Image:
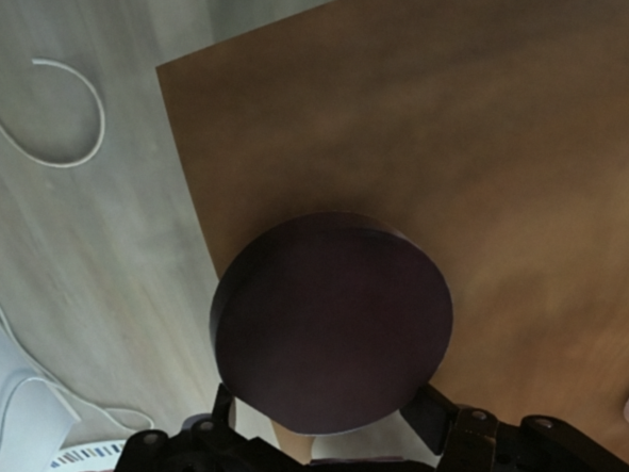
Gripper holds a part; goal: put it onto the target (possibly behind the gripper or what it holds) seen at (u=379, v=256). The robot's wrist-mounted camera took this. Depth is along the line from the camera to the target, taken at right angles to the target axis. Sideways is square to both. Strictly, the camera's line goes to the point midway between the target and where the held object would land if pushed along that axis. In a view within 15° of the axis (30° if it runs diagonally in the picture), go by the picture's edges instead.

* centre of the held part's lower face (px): (318, 334)
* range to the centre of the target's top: 15.6 cm
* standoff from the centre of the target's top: 18.8 mm
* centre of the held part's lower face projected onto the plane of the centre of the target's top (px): (310, 314)

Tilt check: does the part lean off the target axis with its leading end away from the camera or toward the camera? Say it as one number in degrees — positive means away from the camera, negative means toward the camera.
-2

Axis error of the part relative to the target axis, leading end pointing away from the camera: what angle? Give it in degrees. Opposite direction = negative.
-2

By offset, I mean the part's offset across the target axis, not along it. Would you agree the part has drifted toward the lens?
No

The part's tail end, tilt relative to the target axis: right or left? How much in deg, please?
left, 1°
